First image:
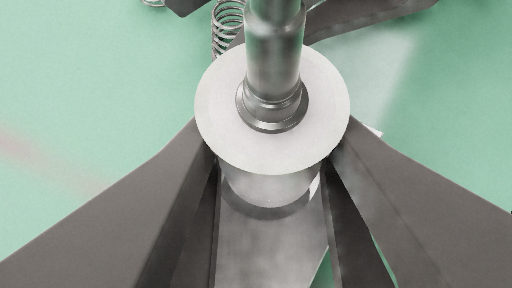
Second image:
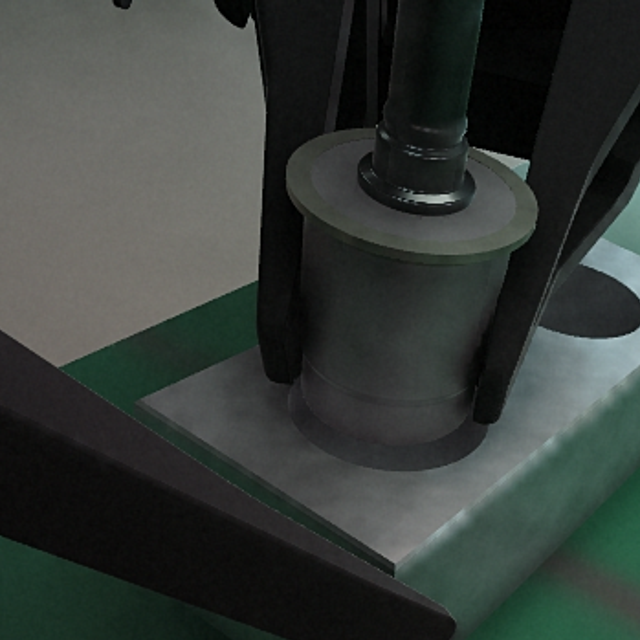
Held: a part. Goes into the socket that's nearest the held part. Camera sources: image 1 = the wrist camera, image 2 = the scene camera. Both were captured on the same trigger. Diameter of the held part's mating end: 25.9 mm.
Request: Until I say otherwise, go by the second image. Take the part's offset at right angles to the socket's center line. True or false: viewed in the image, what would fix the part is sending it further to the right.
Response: True

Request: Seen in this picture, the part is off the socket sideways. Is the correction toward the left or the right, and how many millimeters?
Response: Toward the right, 0.7 mm

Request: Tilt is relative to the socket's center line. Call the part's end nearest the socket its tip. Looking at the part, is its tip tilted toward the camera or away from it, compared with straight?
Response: away

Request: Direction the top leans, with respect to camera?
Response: Toward the camera.

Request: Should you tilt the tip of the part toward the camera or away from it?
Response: toward
